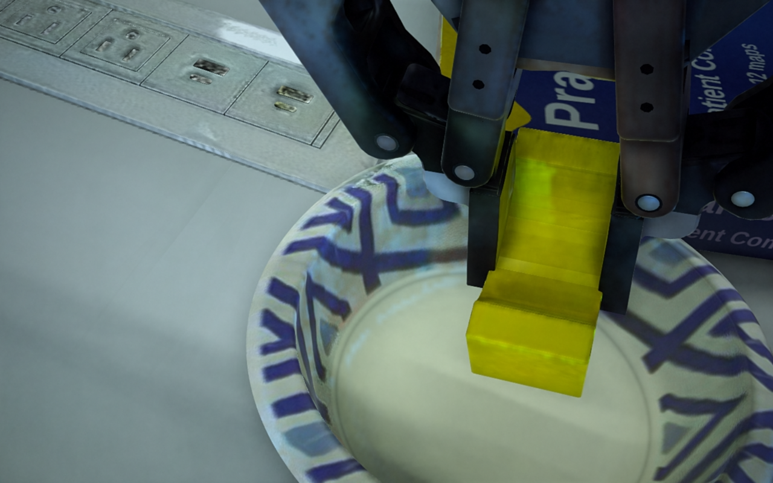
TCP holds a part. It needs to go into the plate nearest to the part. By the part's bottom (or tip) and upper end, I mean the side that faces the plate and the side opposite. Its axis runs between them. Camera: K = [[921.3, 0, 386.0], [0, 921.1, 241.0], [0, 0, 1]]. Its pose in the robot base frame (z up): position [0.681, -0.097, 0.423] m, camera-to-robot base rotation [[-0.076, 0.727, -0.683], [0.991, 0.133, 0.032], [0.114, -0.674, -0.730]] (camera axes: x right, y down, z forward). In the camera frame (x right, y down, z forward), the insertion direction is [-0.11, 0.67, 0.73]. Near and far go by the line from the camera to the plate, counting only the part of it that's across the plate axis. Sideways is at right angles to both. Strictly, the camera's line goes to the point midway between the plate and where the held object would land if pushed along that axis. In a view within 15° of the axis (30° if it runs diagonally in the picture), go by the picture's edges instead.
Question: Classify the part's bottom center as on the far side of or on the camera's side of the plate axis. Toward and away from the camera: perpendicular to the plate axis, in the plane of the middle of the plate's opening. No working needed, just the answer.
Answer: Far side

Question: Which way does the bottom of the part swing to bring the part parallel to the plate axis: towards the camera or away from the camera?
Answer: Towards

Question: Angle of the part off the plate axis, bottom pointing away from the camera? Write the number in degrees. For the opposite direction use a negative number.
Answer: 21

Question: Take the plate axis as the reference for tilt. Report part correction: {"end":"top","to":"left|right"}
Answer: {"end":"top","to":"right"}

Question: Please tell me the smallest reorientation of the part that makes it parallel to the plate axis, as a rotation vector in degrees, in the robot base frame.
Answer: [-13, -18, 0]

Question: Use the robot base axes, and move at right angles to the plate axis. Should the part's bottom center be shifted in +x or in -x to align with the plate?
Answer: +x

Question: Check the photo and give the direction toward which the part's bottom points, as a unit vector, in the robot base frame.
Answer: [-0.31, 0.21, -0.93]

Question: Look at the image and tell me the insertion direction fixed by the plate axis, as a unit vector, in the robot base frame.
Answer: [0.00, 0.00, -1.00]

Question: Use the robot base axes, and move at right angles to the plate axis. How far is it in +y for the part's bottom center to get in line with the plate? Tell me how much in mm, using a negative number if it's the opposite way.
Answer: -4

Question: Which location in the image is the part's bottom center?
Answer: [548, 283]

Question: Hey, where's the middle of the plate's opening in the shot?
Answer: [520, 329]

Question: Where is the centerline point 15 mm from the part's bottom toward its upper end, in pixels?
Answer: [550, 260]

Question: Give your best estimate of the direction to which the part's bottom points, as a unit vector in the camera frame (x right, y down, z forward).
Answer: [0.13, 0.43, 0.89]

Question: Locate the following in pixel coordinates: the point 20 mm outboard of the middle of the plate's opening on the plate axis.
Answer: [537, 283]

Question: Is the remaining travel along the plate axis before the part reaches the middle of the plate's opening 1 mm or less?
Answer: No

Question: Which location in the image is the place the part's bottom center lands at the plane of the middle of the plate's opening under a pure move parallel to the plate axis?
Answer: [534, 320]

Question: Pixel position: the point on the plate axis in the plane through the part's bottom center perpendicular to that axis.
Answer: [534, 291]

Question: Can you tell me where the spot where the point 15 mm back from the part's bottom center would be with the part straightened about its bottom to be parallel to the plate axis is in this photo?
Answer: [562, 246]
